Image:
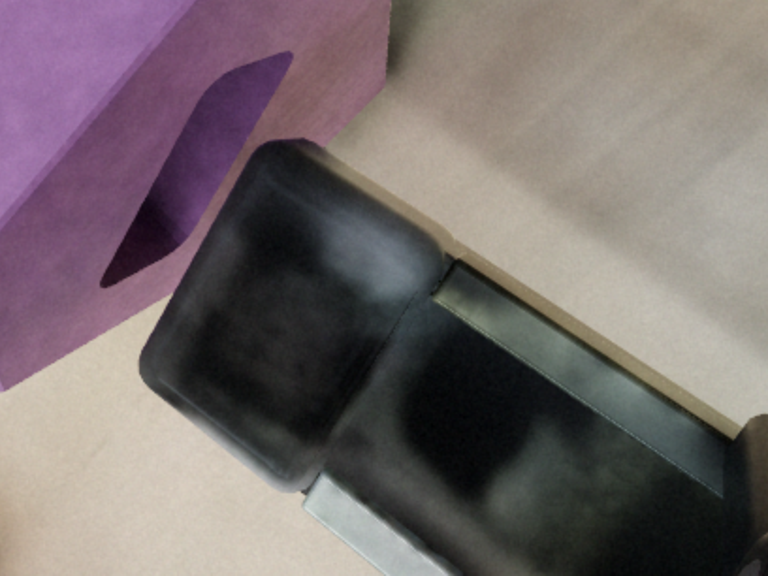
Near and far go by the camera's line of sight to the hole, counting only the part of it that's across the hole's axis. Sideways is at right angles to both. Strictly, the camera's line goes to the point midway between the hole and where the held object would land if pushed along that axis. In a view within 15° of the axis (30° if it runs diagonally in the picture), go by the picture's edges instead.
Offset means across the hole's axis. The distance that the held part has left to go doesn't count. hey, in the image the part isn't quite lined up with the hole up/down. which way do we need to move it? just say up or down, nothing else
up

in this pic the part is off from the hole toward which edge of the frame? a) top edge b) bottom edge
b

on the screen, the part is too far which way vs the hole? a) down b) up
a

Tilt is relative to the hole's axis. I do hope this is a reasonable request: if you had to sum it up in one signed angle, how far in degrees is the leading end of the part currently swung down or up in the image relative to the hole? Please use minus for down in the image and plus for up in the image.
-9°

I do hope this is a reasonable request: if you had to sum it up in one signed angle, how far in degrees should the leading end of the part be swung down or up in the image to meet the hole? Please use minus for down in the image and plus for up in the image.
+9°

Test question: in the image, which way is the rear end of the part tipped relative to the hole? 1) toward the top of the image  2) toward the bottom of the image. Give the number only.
1
